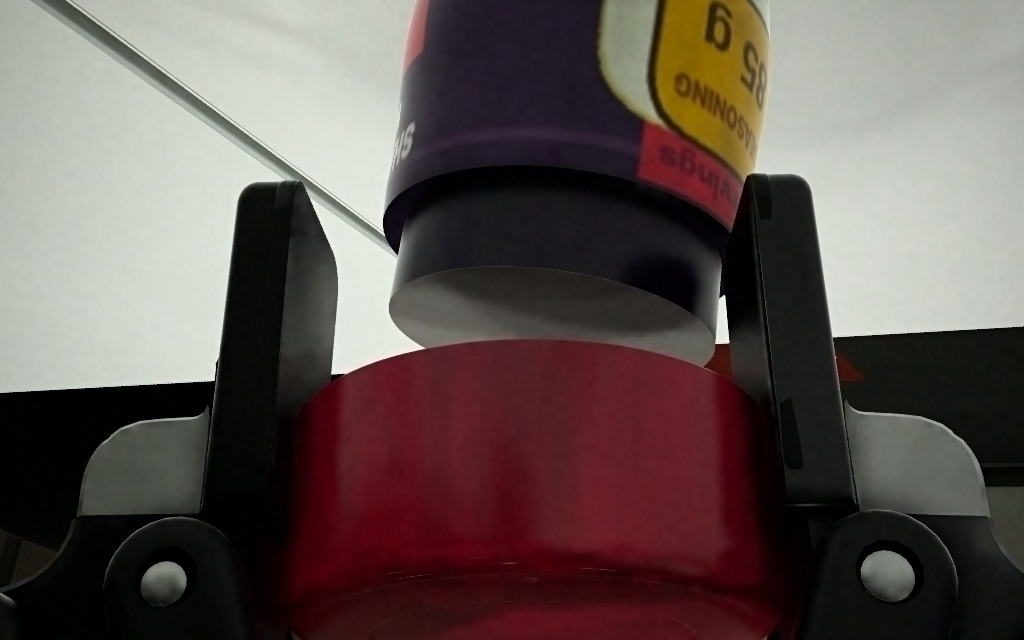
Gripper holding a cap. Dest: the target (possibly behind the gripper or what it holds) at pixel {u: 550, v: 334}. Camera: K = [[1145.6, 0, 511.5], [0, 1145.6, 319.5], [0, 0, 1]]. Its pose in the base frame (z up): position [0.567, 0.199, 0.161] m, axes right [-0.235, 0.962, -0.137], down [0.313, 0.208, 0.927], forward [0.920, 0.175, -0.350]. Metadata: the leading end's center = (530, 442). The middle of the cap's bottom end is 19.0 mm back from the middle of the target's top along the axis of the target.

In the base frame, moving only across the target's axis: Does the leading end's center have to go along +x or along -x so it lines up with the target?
+x
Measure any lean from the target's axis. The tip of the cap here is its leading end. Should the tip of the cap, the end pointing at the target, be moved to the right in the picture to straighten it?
Yes
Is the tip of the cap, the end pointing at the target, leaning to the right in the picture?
No
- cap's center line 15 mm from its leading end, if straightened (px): (511, 581)
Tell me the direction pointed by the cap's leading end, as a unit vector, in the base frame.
[0.15, -0.10, -0.98]
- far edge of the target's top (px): (543, 383)
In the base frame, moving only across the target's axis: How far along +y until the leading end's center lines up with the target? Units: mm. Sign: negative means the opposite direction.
4.4
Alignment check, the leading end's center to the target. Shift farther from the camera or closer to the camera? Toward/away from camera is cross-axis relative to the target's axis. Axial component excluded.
farther
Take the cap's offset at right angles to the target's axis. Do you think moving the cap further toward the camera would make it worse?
Yes
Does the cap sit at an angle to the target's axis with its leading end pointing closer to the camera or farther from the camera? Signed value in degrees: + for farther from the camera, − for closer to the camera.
7.4
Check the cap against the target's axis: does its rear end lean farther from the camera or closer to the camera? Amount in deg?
7.4 degrees closer
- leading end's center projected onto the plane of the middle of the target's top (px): (552, 282)
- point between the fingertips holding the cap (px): (527, 197)
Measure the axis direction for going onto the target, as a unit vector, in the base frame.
[0.00, 0.00, -1.00]
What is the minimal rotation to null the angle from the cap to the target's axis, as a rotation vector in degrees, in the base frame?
[6, 9, 0]
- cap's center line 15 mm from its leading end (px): (531, 579)
